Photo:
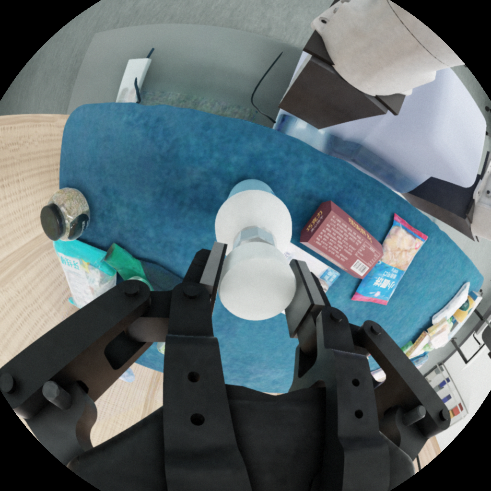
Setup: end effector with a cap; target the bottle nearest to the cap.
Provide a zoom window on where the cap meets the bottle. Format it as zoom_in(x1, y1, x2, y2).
zoom_in(190, 210, 310, 330)
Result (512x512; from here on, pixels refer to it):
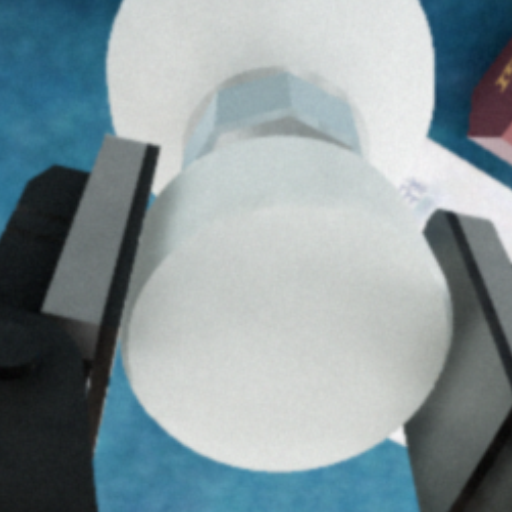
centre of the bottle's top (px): [277, 197]
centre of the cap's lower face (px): [278, 273]
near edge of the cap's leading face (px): [270, 136]
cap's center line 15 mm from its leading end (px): [287, 341]
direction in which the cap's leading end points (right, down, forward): [-0.03, -0.35, 0.93]
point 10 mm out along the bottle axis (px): [279, 232]
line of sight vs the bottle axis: 30 deg
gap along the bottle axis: 26.5 mm
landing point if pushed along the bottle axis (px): [273, 172]
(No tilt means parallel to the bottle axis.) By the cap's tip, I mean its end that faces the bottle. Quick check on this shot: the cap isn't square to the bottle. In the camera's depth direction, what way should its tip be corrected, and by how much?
Toward the camera, 6°
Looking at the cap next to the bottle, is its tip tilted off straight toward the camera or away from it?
Its tip is tilted off away from the camera.
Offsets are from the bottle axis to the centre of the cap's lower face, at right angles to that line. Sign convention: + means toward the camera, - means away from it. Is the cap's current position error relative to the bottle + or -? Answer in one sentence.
The error is +.
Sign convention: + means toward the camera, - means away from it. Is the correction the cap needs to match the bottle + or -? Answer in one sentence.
The correction is -.
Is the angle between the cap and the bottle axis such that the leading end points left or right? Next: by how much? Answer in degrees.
left, 3 deg
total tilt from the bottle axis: 6 deg
